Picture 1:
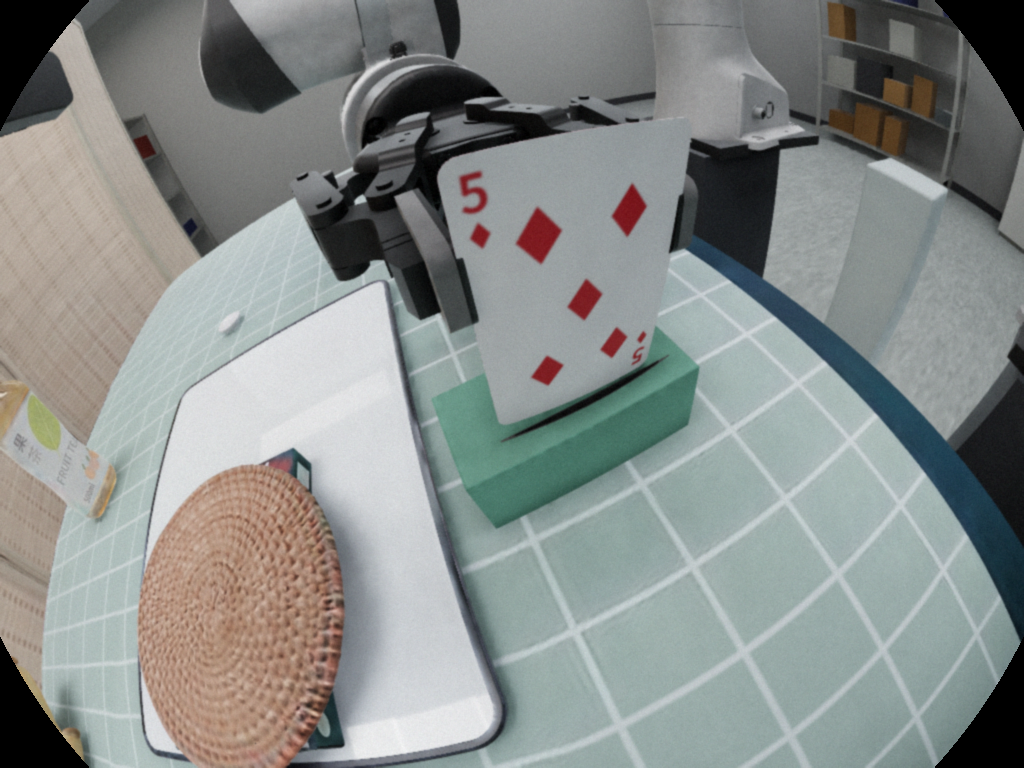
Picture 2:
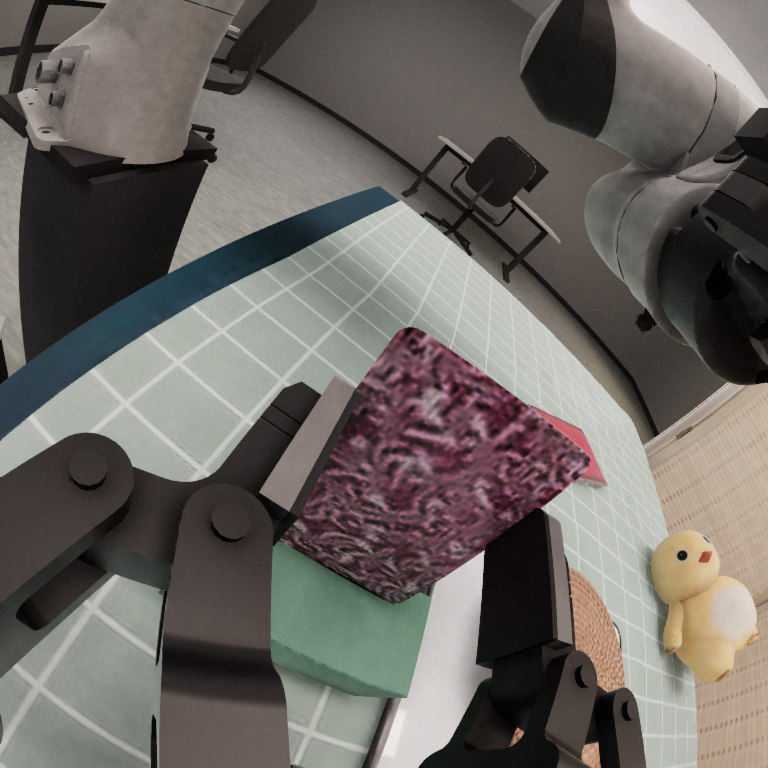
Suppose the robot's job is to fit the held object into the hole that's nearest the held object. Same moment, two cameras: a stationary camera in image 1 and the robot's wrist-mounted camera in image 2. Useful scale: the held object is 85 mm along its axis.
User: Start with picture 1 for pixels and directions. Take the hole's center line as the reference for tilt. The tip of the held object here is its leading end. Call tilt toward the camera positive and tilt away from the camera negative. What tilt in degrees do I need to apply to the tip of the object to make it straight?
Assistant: +6°

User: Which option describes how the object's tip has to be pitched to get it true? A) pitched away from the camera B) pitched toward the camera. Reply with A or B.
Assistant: B

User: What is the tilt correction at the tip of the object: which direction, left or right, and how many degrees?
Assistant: Right, 7°

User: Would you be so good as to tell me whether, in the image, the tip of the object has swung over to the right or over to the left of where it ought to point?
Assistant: It has swung 7° over to the left.

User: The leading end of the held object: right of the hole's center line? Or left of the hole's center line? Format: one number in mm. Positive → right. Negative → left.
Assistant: -4

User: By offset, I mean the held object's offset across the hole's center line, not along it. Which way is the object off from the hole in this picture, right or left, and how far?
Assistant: Left, 4 mm
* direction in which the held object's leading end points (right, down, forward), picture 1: [0.10, 0.57, 0.81]
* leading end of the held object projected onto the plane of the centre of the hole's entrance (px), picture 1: (579, 399)
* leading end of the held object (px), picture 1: (578, 394)
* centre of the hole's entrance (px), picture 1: (592, 399)
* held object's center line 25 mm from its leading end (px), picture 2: (367, 537)
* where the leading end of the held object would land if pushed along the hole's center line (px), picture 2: (326, 570)
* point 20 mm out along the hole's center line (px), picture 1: (587, 357)
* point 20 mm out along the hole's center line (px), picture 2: (349, 543)
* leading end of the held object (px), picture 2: (329, 569)
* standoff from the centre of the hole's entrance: 2 mm
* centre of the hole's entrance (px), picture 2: (320, 559)

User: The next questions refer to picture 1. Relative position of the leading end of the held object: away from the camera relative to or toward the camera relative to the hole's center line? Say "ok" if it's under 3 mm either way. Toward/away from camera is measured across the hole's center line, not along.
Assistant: ok

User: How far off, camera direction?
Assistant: 1 mm too far from the camera.

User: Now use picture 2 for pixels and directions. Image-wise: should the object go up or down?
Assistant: Up

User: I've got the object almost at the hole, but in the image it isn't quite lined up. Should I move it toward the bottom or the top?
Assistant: top
